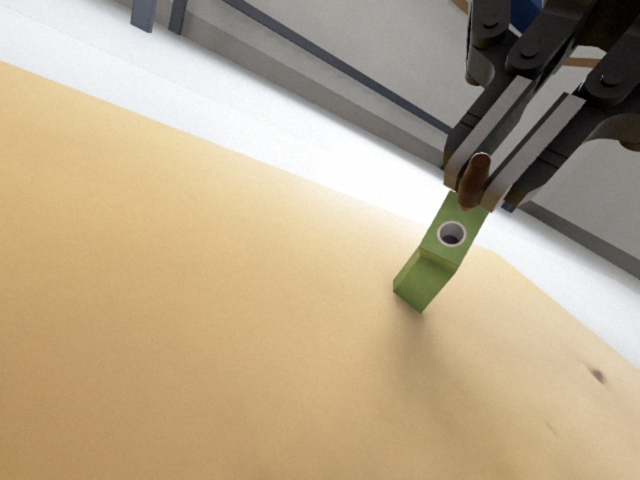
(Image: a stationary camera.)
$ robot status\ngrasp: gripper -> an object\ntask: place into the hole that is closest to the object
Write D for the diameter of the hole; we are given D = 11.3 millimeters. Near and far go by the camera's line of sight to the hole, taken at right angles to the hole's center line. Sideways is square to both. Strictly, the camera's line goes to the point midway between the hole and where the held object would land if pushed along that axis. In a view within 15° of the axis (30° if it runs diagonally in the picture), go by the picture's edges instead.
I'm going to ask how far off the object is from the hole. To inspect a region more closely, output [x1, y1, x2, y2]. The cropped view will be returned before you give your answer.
[410, 170, 520, 280]
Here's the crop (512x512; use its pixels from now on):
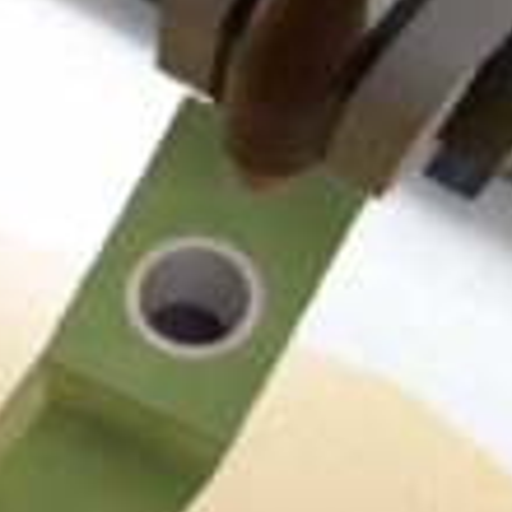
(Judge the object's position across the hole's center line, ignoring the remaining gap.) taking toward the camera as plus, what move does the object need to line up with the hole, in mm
+7.2 mm
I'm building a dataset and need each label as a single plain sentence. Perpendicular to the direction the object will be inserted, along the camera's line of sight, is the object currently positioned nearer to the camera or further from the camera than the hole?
It is positioned further from the camera.
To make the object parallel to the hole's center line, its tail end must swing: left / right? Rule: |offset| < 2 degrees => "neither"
neither
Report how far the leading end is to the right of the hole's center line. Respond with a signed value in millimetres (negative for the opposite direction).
3.1
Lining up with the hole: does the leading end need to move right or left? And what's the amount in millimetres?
Left, 3.1 mm
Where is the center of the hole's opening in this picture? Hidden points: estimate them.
(193, 296)
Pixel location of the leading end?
(265, 169)
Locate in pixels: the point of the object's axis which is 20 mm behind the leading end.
(289, 89)
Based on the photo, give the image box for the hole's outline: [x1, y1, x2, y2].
[138, 247, 250, 346]
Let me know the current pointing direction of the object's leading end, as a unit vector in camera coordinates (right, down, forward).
[0.37, 0.21, 0.91]
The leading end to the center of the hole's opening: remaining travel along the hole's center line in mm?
Can't tell exactly from nearly end-on: probably 12 to 29 mm. A side view would help.
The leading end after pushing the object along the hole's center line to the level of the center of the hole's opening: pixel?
(241, 241)
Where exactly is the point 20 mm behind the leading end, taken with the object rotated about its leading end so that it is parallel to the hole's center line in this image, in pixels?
(292, 87)
